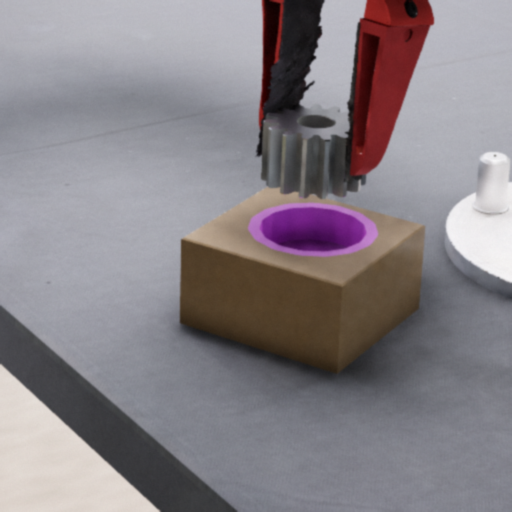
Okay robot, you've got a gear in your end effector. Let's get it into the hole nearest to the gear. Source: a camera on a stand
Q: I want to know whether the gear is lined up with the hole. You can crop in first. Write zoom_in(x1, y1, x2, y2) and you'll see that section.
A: zoom_in(200, 80, 450, 330)
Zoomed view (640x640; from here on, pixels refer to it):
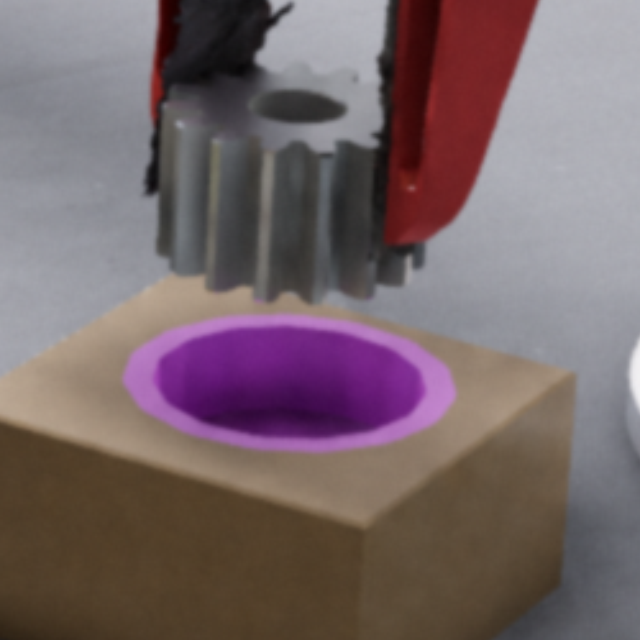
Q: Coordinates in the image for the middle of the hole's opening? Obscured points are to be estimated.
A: [289, 380]
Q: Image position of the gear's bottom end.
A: [289, 255]
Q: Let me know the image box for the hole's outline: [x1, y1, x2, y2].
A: [152, 325, 424, 438]
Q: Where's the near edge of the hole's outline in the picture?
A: [286, 438]
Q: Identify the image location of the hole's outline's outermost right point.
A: [426, 387]
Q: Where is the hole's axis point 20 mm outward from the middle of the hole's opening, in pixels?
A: [295, 266]
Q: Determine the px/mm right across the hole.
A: 6.2
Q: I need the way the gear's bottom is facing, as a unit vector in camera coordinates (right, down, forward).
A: [-0.04, 0.91, 0.41]
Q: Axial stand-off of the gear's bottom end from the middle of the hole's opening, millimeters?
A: 24.9 mm
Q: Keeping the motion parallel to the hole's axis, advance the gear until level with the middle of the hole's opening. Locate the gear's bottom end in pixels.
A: [282, 398]
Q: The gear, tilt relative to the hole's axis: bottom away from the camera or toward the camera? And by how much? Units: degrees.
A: 1° toward
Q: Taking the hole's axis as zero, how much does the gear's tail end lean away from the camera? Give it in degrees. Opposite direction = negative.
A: 1
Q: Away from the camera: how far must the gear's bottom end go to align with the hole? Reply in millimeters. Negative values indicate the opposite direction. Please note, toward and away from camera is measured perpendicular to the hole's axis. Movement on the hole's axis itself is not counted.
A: 7.0
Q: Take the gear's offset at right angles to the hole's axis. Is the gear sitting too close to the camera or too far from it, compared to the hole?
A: Too close
